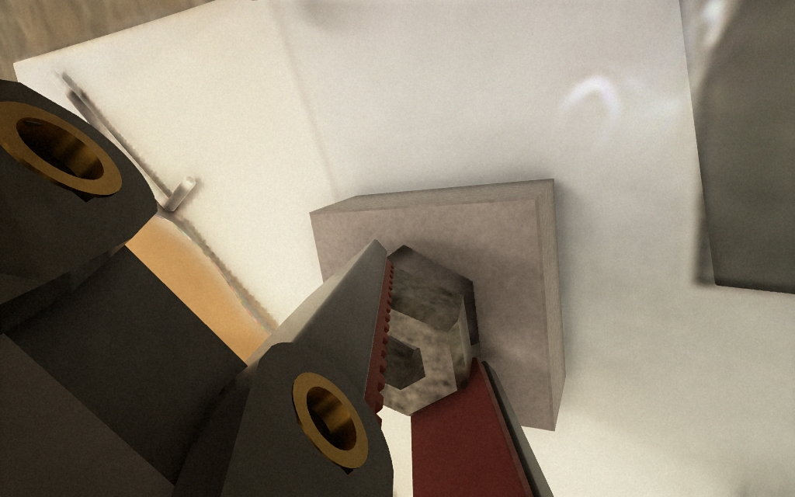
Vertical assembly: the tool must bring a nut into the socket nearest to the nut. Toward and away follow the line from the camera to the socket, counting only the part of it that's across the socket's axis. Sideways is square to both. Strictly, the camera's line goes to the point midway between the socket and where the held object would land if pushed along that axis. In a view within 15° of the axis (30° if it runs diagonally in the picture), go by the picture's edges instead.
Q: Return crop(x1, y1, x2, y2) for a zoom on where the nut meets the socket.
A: crop(260, 180, 530, 450)
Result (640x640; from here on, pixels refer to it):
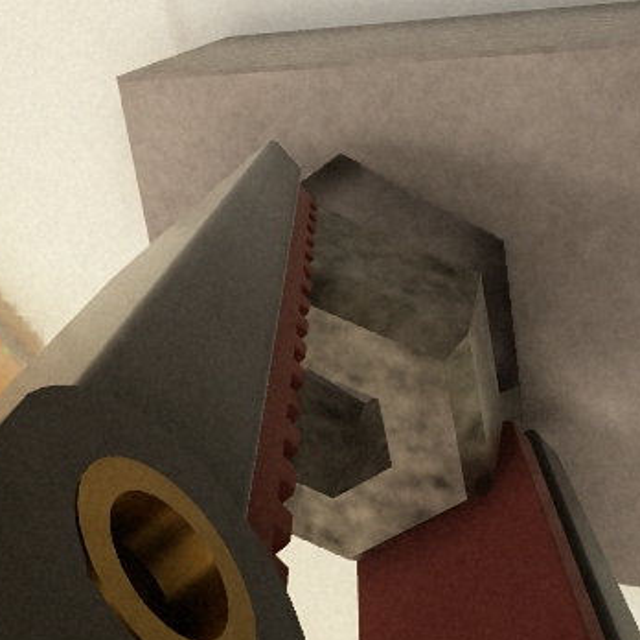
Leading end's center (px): [352, 344]
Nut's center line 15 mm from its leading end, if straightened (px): [287, 413]
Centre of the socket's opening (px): [365, 319]
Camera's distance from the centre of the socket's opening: 12.2 cm
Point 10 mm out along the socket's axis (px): [327, 358]
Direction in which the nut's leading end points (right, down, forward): [0.23, -0.39, 0.89]
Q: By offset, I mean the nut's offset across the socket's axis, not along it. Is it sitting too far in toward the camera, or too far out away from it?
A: Too far in toward the camera
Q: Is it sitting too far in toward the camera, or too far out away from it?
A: Too far in toward the camera
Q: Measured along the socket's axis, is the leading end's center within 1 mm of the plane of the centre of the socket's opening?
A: No
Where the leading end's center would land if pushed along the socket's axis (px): [381, 313]
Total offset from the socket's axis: 2.3 mm
